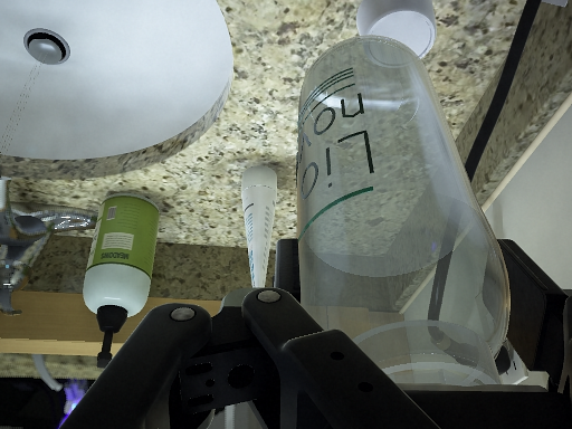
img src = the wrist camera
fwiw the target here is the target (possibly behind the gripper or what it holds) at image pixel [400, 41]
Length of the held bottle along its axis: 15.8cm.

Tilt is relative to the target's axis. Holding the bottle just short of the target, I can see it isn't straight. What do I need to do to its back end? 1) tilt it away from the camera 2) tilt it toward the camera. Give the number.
1
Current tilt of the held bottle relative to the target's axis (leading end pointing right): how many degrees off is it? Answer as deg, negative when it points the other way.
-1
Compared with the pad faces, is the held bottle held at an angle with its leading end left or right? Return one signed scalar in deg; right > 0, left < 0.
0
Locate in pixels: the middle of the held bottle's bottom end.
x=363, y=93
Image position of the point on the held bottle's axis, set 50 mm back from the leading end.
x=376, y=165
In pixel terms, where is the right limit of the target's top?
x=436, y=32
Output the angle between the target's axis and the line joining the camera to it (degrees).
39°
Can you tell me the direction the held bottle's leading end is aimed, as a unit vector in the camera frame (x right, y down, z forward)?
[0.01, -0.69, 0.72]
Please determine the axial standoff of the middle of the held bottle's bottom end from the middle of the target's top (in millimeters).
31.5 mm
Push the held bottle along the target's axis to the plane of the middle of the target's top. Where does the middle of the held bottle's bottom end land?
x=356, y=46
